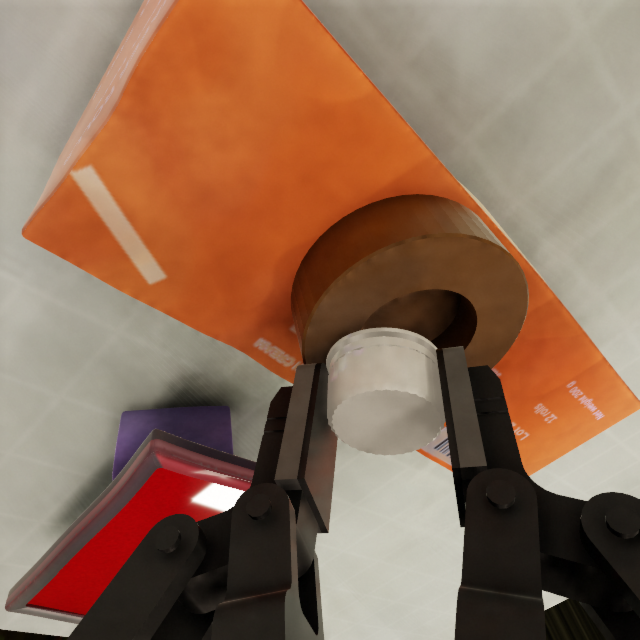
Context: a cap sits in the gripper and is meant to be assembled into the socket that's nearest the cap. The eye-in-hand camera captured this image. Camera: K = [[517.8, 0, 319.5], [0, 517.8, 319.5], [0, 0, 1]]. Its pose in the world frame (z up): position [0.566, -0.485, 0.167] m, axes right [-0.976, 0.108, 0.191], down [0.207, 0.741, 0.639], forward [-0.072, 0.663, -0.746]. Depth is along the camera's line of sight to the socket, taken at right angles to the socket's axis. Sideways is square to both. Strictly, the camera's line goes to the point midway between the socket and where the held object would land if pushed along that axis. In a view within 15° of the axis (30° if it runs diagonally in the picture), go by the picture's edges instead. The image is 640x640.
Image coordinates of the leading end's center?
(383, 367)

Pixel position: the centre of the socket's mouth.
(417, 336)

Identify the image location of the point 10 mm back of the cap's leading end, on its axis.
(384, 395)

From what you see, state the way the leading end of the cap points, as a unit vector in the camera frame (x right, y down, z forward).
[0.08, -0.65, 0.75]

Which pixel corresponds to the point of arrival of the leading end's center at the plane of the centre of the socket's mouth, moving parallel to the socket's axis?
(378, 355)

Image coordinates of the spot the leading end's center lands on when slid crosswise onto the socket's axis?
(423, 348)

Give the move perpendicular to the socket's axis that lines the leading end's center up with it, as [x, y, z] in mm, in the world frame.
[-11.2, -4.1, 0.0]

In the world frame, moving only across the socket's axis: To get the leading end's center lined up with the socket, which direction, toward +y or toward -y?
-y

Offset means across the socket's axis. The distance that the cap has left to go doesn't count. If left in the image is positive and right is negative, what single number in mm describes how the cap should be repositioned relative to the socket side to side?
-11.9 mm

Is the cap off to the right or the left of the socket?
It's off to the left.

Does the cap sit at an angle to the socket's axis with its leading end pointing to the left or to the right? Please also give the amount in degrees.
14.6 deg right

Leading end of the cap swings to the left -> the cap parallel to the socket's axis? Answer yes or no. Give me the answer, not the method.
Yes

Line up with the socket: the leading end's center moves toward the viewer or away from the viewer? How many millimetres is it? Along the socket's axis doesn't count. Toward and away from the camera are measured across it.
0.8 mm toward

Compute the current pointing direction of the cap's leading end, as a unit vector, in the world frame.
[-0.27, 0.02, -0.96]

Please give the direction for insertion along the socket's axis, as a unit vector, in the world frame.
[0.00, 0.00, -1.00]
